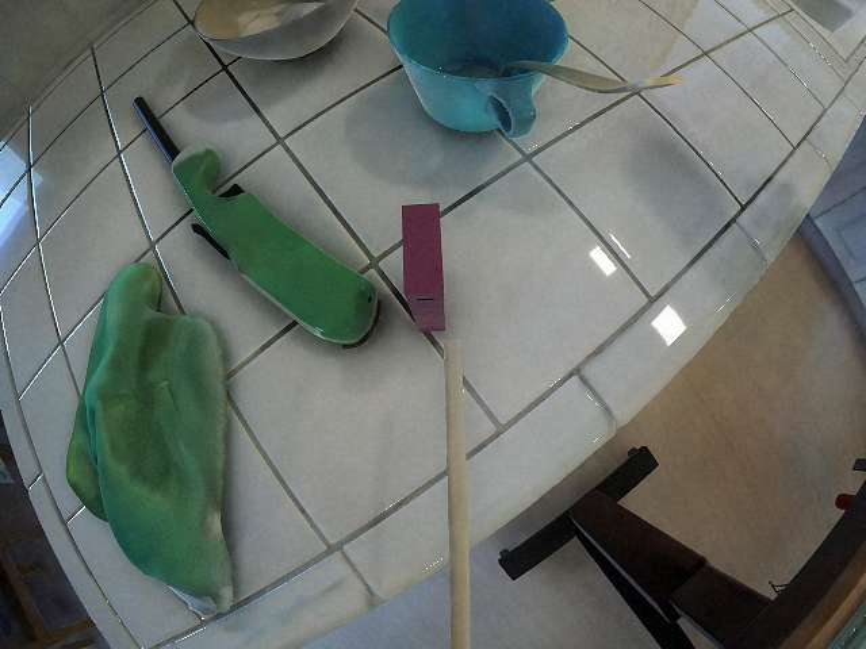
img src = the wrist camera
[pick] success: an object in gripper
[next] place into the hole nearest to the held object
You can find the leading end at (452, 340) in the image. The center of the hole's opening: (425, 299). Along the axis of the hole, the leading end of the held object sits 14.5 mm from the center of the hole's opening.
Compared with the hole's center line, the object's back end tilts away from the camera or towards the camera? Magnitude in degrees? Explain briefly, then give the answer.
If it were straight, the object would be seen about 81° from end-on
It's seen about 66° from end-on
Its back end leans 81 - 66 = 15° towards the camera, so its leading end points away from the camera
Answer: Towards, 15 degrees
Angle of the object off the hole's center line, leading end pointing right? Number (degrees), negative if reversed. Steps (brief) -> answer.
Leading end at (452, 340)
50 mm back along its center line: (456, 479)
If it were straight, that would be at (458, 477)
The difference has a component of 3.2 px left
At about 2.93 px/mm, that's 3.2 / 2.93 = 1.1 mm
Its back end leans asin(1.1 / 50) = 1° that way, so its leading end points right
Answer: +1
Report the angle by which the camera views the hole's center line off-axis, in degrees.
76 degrees
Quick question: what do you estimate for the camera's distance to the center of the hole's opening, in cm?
15.0 cm
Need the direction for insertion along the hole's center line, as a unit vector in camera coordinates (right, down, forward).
[-0.05, -0.98, 0.19]
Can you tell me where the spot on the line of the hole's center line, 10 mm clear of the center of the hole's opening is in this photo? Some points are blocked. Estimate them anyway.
(427, 326)
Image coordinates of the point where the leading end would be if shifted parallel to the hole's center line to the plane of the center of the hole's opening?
(450, 301)
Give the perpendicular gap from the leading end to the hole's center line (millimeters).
9.8 mm
